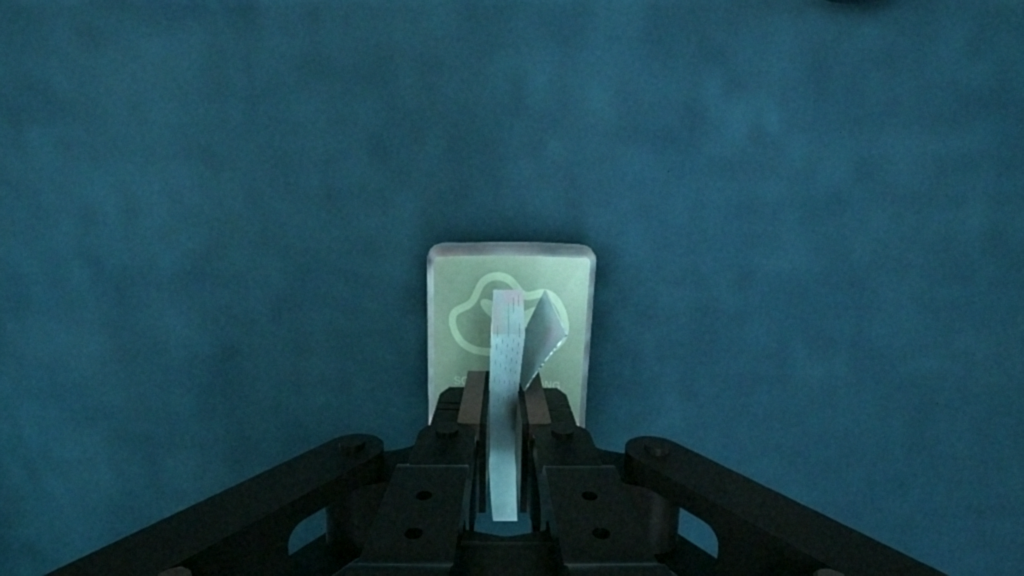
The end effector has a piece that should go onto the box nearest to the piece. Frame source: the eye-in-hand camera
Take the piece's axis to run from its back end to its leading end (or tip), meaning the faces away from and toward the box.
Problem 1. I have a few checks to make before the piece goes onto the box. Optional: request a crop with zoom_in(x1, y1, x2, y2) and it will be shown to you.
zoom_in(230, 76, 730, 576)
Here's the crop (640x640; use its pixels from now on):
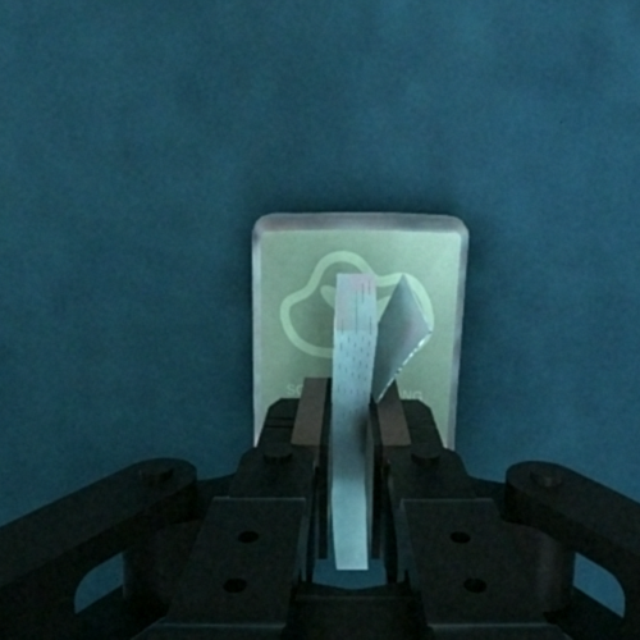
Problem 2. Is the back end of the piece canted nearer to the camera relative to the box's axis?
no
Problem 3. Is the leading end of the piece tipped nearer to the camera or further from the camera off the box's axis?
nearer
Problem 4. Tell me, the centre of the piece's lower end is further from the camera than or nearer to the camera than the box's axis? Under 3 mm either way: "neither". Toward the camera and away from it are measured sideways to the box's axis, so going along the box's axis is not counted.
neither
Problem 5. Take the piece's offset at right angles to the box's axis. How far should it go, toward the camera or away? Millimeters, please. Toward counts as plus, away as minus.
+2.3 mm
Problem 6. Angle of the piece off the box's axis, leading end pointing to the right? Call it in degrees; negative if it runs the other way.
0
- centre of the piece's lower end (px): (358, 403)
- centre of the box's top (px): (357, 371)
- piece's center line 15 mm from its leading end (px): (359, 452)
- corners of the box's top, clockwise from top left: (258, 227), (461, 231), (447, 502), (261, 500)
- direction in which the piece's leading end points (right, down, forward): [-0.02, -0.56, 0.83]
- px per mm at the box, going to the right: 3.9
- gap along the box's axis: 15.6 mm
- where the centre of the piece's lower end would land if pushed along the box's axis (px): (358, 379)
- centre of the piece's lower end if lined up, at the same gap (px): (357, 394)
